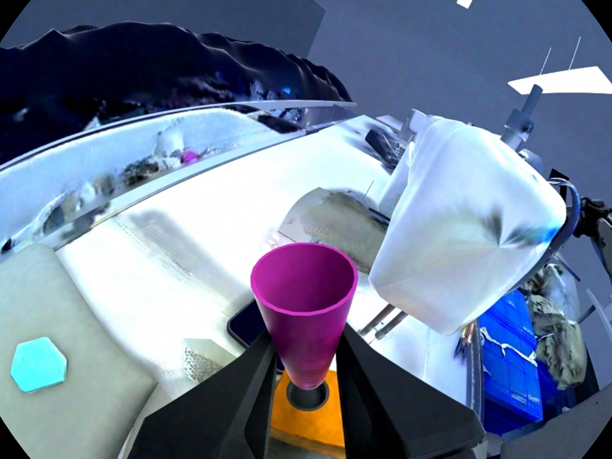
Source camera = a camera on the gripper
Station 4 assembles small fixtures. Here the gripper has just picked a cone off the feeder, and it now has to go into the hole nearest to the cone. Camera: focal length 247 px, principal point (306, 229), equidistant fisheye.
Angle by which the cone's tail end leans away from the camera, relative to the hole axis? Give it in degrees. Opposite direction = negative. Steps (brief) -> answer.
If it were straight, the cone would be seen about 23° from end-on
It's seen about 24° from end-on
Its tail end leans 24 - 23 = 1° further from the camera, so its leading end points nearer to the camera
So: 1

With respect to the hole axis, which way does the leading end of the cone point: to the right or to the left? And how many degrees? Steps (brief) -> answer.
Leading end at (307, 377)
50 mm back along its center line: (306, 331)
If it were straight, that would be at (309, 332)
The difference has a component of 2.4 px to the left
At about 2.32 px/mm, that's 2.4 / 2.32 = 1.0 mm
Its tail end leans asin(1.0 / 50) = 1° that way, so its leading end points to the right
So: right, 1°
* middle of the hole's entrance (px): (307, 391)
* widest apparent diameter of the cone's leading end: 30 px
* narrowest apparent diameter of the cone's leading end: 26 px
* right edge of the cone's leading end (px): (323, 377)
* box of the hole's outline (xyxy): [289, 376, 326, 408]
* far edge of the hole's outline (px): (308, 375)
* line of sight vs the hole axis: 20°
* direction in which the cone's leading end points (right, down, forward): [0.02, 0.85, 0.53]
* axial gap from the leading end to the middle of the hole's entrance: 27.7 mm
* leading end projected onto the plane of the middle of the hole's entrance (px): (307, 392)
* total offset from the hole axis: 0.5 mm
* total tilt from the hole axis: 1°
